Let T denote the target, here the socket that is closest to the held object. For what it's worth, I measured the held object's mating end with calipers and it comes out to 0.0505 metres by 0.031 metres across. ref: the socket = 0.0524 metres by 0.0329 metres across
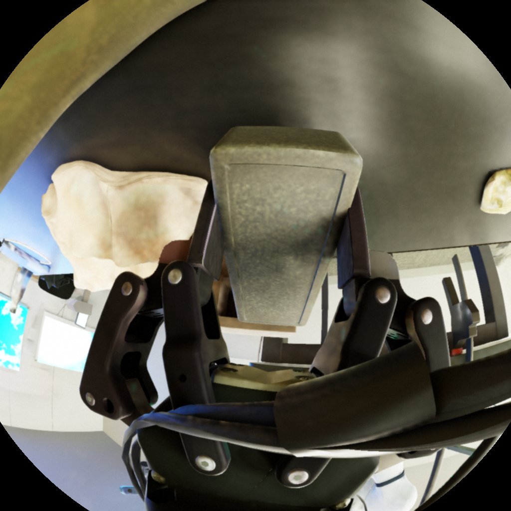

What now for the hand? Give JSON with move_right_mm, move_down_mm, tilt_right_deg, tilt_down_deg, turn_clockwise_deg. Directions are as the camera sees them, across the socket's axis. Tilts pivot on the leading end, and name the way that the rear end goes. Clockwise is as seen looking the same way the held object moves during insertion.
{"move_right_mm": -16.8, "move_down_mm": -8.3, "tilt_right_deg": -2, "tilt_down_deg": 16, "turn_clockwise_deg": -1}

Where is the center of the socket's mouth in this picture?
(250, 298)

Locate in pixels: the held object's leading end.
(272, 307)

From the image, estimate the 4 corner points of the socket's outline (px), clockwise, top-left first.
(221, 276), (284, 280), (283, 321), (215, 315)

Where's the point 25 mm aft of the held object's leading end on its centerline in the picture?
(274, 289)

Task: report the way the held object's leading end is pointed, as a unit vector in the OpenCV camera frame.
[0.02, 0.67, 0.74]

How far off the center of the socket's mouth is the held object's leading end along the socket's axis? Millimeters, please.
Unclear at this size: about 0 to 7 mm. A closer look would settle it.

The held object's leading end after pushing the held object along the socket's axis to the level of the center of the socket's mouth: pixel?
(272, 308)
